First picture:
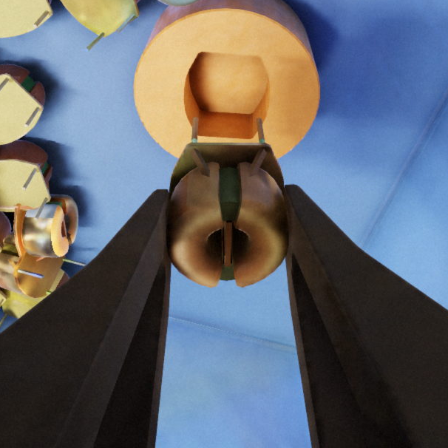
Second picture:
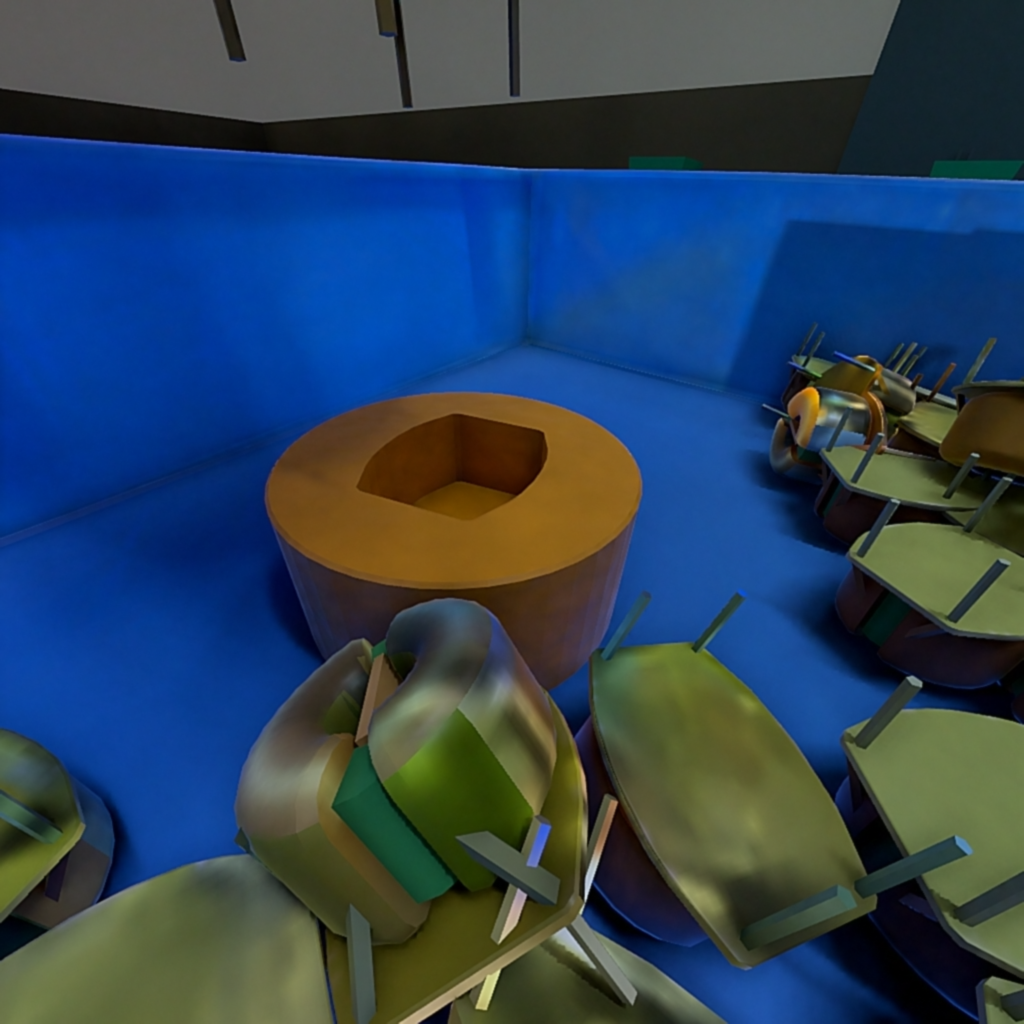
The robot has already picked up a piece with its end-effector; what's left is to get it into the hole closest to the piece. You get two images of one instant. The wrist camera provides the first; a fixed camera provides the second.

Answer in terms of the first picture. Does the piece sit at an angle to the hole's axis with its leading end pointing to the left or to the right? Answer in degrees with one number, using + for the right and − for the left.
-3
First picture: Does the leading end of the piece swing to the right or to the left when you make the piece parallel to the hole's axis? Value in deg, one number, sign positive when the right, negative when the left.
+3
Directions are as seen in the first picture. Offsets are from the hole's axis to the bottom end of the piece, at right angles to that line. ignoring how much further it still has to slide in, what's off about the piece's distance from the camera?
it's too close
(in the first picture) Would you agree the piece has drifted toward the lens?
Yes
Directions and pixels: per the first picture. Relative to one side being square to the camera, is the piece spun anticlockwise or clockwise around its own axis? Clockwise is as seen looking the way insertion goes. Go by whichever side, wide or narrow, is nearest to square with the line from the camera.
clockwise
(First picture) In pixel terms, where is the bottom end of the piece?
[225, 165]
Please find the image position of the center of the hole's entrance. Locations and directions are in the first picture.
[226, 97]
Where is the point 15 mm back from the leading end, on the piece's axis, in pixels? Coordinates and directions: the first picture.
[227, 204]
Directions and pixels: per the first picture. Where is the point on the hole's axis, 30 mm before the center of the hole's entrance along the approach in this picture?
[223, 146]
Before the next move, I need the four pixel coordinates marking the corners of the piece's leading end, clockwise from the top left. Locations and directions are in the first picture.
[193, 116], [261, 117], [255, 208], [193, 208]
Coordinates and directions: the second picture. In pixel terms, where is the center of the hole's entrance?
[460, 456]
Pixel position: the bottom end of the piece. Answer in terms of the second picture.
[400, 81]
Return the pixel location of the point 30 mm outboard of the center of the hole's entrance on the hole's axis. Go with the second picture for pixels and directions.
[453, 273]
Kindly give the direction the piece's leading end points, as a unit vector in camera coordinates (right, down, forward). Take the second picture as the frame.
[0.02, 0.81, 0.58]
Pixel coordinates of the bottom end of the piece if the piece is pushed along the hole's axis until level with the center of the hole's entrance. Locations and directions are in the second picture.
[434, 475]
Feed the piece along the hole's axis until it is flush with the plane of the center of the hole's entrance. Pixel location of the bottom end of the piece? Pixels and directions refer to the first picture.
[231, 78]
